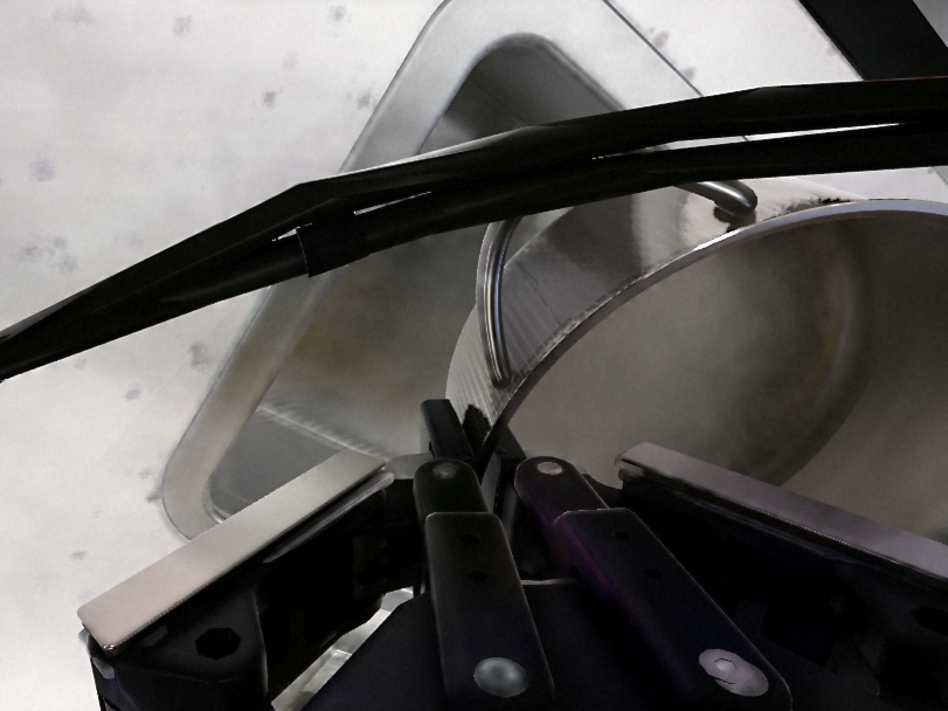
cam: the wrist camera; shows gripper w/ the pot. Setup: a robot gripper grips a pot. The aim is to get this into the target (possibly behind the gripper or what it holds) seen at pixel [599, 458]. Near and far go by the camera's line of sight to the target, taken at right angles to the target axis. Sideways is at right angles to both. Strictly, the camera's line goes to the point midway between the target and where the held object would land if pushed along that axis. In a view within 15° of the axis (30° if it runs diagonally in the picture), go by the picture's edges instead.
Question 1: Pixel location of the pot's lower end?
(638, 367)
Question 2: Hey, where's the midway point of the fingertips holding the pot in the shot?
(455, 430)
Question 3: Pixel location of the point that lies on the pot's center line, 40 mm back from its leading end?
(705, 445)
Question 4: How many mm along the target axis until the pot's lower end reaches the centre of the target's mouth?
9.7 mm
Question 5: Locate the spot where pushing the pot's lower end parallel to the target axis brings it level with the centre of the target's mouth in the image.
(622, 353)
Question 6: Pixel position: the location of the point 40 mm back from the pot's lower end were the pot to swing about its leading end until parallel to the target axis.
(722, 443)
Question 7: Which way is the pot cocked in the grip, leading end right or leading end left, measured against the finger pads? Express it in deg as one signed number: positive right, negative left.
-2
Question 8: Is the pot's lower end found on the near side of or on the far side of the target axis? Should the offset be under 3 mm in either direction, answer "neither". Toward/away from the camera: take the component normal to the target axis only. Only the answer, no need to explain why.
near side
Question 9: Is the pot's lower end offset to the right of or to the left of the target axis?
right
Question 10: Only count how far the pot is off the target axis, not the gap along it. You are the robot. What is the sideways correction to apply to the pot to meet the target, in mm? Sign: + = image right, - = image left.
-27.4 mm
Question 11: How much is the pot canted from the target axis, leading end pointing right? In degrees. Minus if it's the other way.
5
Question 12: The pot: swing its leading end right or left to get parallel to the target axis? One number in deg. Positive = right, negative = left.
-5
